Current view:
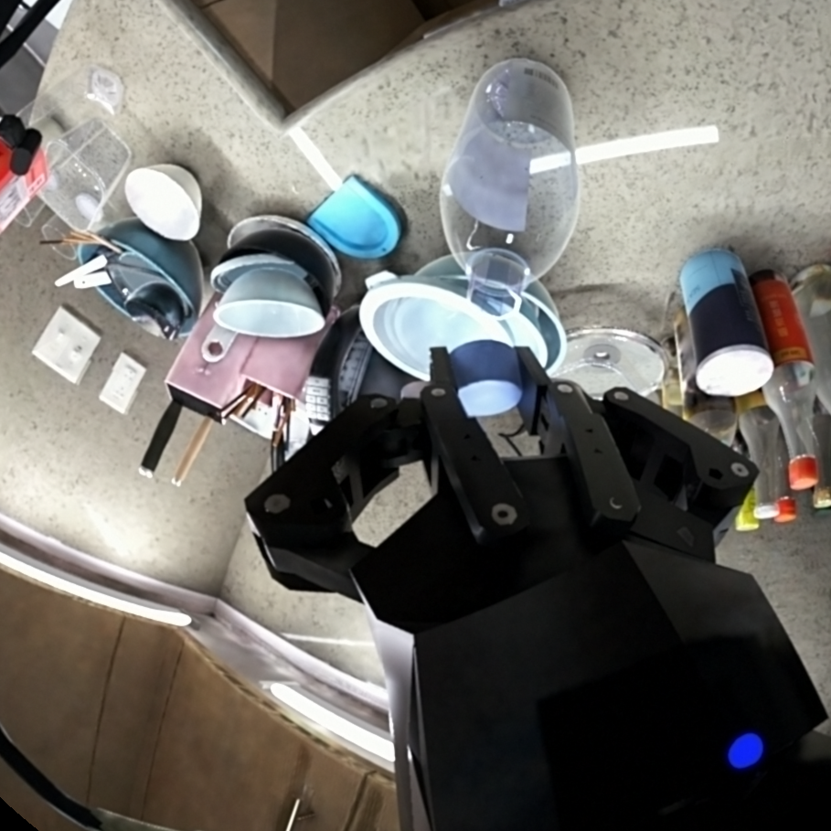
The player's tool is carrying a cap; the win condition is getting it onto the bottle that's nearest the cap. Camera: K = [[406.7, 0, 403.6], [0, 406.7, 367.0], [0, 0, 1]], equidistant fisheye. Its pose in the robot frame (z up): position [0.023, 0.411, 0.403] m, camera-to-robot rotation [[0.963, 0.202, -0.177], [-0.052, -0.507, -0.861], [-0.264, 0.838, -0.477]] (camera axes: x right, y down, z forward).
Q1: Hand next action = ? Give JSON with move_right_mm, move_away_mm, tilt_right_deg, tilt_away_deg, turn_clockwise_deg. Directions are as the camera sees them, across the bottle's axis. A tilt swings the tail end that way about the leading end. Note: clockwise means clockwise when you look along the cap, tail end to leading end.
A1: {"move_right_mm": 0.2, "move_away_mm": -8.1, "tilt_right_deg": -16, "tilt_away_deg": 3, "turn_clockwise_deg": 0}
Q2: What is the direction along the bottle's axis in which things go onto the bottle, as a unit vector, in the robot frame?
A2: [0.00, 0.00, -1.00]
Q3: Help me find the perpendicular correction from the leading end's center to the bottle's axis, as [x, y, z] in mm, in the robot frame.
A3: [0.1, 8.1, 0.0]
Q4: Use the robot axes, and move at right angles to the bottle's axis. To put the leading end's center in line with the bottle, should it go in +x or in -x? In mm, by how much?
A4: +x, 0.1 mm
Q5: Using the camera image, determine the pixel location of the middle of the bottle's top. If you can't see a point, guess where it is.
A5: (492, 301)
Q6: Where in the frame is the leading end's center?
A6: (481, 360)
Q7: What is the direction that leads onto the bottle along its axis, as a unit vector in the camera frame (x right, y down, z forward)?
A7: [0.26, -0.84, 0.48]
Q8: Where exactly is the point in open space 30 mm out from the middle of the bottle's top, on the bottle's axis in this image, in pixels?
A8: (482, 358)
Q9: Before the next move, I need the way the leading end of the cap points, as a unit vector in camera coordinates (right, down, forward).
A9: [0.00, -0.83, 0.56]
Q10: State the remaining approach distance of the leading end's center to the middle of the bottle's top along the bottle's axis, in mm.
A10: 25.8 mm
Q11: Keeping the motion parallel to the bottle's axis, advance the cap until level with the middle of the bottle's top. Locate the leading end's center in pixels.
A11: (490, 313)
